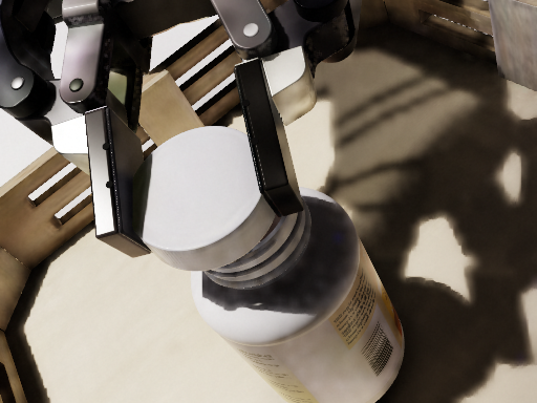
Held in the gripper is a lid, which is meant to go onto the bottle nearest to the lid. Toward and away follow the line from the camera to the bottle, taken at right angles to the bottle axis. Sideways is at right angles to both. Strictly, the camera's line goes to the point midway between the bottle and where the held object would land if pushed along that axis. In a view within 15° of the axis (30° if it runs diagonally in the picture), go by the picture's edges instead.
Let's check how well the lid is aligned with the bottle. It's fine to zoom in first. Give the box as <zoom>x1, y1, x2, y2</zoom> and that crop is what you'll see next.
<zoom>80, 100, 360, 380</zoom>
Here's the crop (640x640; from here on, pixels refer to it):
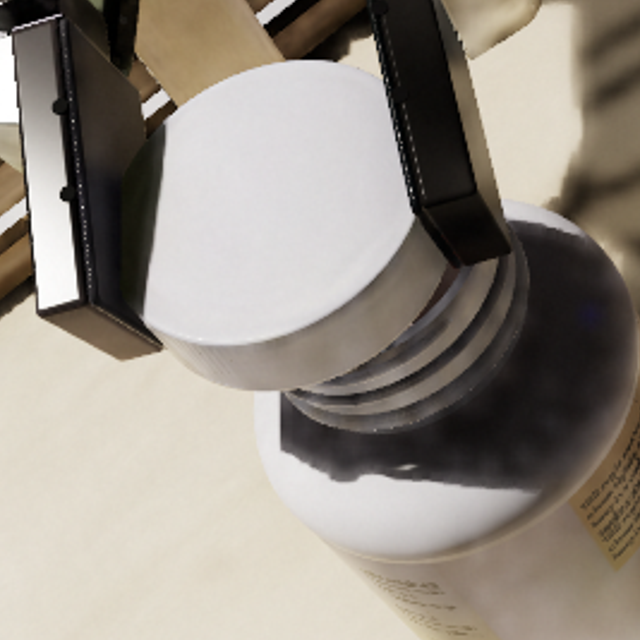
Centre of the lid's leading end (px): [298, 244]
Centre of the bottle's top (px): [356, 251]
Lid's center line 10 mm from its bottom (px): [267, 199]
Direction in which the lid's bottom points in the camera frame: [0.28, 0.54, 0.80]
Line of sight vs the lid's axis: 40 degrees
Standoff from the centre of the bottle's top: 0.006 m
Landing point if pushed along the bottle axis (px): [318, 272]
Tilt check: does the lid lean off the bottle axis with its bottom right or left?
Left
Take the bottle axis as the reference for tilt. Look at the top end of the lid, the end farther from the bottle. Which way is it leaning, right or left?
Right
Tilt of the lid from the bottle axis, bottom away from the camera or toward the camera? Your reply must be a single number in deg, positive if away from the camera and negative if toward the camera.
8
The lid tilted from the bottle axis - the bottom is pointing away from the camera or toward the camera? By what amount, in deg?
Away, 8 degrees
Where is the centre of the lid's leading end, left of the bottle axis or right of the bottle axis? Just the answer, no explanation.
Left
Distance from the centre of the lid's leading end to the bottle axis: 0.005 m
